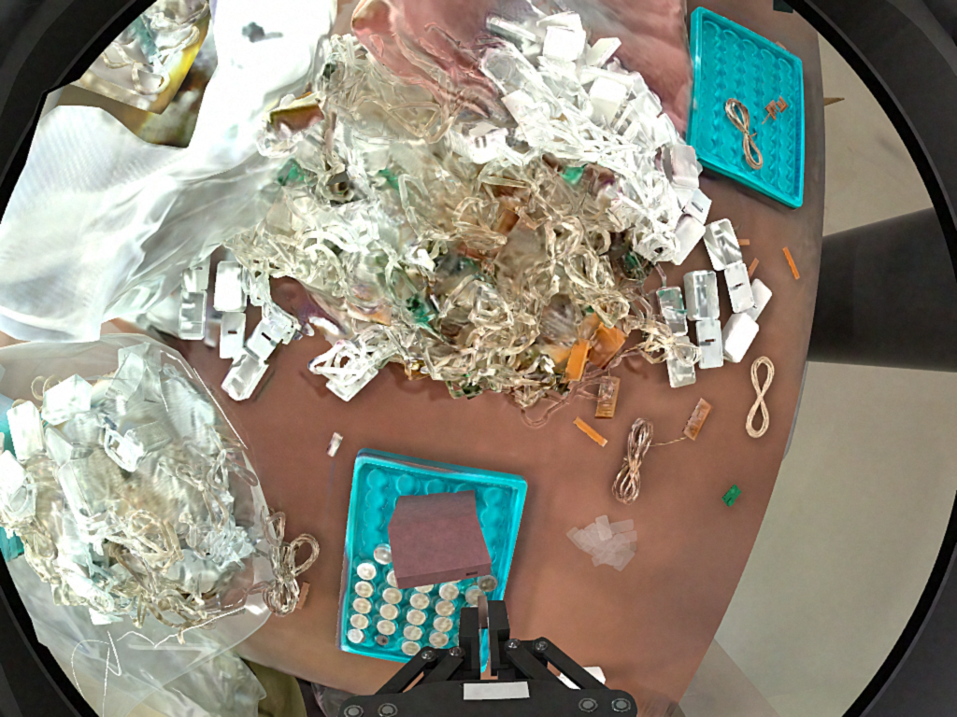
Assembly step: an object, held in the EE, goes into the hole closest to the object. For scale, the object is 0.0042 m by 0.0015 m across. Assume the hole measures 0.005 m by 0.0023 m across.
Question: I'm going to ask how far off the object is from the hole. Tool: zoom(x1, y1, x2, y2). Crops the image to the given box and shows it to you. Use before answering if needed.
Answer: zoom(440, 550, 540, 650)
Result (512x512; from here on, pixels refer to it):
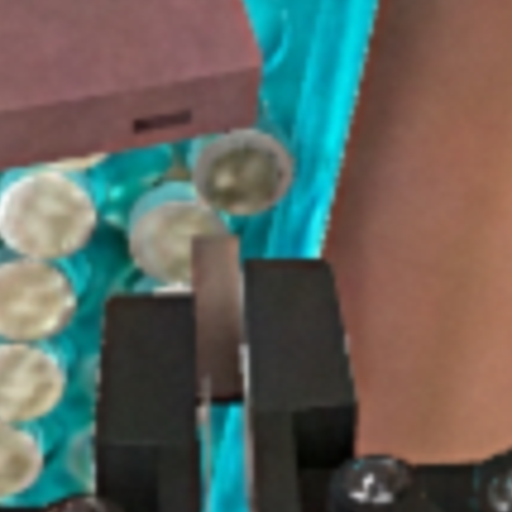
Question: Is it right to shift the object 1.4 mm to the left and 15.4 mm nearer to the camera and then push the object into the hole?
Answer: Not yet. Swing the object's back end 8.5° to the right and 25.1° further from the camera, pivoting on its leading end. Then make that move, and push it straight in.
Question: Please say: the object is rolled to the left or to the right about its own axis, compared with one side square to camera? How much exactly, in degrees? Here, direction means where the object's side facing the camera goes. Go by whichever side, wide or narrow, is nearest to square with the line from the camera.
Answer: Can't tell exactly from this view: somewhere between 12.0° left and 34.0° right. A closer look or another angle would help.
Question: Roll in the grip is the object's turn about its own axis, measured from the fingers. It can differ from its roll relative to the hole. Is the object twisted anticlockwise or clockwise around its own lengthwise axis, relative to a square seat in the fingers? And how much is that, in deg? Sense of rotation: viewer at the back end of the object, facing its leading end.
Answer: Can't tell exactly from this view: somewhere between 29.0° clockwise and 16.0° anticlockwise. I'd look again from closer, or from another side.
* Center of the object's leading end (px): (214, 240)
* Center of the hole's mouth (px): (161, 121)
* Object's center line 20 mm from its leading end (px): (220, 387)
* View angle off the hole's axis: 59.7°
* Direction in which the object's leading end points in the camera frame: [-0.02, -0.16, 0.99]
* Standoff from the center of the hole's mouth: 4.4 mm
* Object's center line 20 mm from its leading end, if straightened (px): (273, 436)
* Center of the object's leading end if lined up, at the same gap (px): (174, 165)
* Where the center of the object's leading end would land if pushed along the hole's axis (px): (201, 199)
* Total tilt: 26.5°
